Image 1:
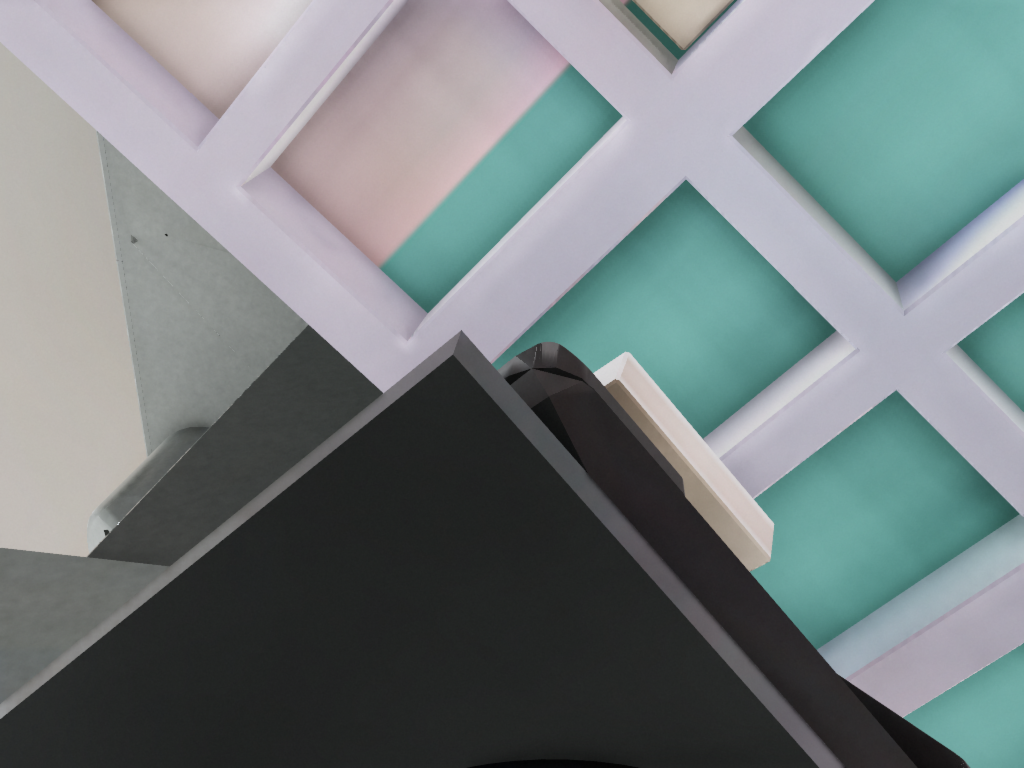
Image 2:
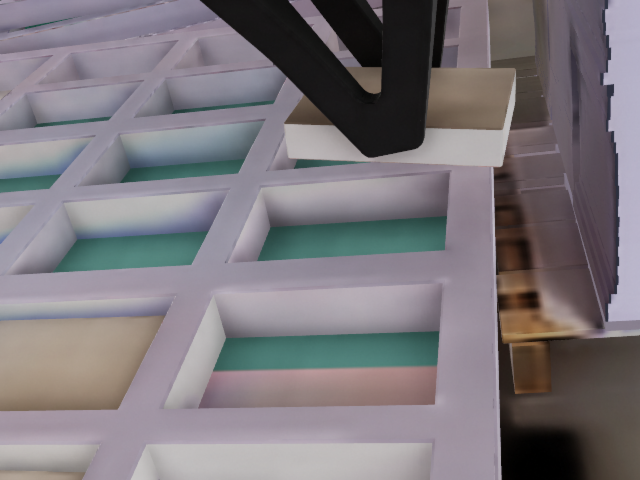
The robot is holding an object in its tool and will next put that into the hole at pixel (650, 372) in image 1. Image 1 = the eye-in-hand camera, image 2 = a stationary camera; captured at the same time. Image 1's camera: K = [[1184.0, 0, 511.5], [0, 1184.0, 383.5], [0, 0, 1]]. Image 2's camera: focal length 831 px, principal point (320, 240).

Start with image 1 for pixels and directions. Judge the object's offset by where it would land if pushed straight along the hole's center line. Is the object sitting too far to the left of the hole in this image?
Yes

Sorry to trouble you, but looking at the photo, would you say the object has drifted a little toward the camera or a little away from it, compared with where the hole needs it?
away

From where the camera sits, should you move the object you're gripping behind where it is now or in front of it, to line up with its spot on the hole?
In front

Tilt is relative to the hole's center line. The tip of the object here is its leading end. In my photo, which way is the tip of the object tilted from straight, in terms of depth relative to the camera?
Toward the camera

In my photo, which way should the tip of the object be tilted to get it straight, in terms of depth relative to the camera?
Away from the camera

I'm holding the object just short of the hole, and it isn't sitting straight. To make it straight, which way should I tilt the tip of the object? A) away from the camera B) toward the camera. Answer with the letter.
A

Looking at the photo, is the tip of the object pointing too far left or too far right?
It's pointing too far right.

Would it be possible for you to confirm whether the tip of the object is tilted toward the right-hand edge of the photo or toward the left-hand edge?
It is tilted toward the right-hand edge.

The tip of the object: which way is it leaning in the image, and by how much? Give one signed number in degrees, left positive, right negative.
-2.3°

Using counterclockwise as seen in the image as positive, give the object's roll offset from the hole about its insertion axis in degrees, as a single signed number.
-6.4

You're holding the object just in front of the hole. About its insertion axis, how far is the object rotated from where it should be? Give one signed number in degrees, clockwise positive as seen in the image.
+6.4°
